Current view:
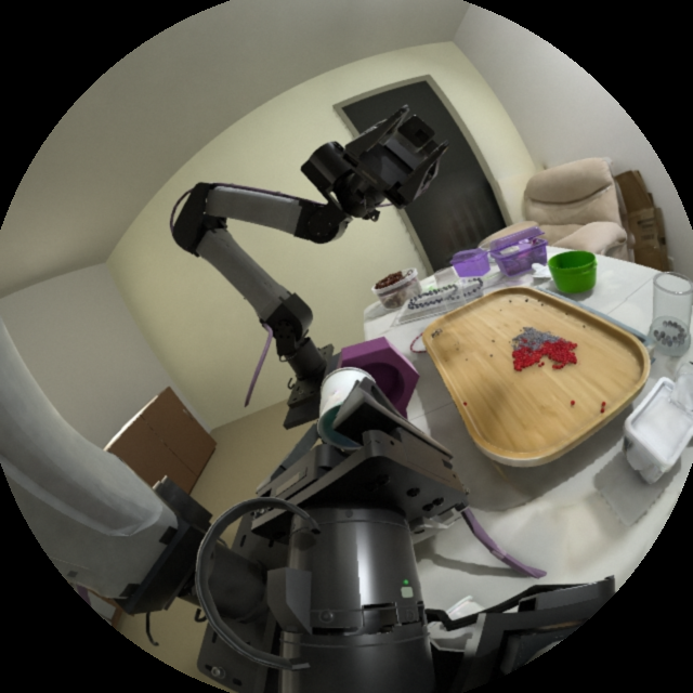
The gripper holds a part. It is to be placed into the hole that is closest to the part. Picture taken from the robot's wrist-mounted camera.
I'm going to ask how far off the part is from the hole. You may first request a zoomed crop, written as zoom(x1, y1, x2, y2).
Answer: zoom(240, 250, 460, 470)
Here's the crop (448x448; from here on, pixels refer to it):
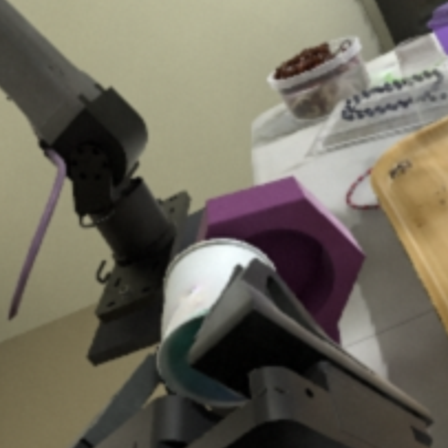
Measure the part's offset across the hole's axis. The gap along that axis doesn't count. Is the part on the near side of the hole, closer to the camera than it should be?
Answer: Yes
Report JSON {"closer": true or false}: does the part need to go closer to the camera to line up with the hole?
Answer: {"closer": false}
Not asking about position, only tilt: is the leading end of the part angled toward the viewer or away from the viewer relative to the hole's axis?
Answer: toward
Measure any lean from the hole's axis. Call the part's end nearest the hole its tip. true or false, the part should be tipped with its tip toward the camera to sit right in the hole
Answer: false
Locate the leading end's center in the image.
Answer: [221, 287]
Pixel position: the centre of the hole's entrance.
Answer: [276, 283]
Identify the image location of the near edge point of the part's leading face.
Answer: [209, 239]
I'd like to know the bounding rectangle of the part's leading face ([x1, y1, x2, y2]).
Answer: [163, 238, 277, 331]
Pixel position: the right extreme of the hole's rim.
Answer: [334, 270]
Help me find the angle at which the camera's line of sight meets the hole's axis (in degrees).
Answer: 31.9°
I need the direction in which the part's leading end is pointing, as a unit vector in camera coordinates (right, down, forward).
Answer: [-0.03, -0.44, 0.90]
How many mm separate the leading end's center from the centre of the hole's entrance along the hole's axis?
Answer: 3.6 mm
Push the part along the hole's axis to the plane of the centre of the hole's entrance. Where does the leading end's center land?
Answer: [220, 283]
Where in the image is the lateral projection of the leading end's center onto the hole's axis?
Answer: [278, 287]
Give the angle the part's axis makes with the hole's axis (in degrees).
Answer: 5.3°
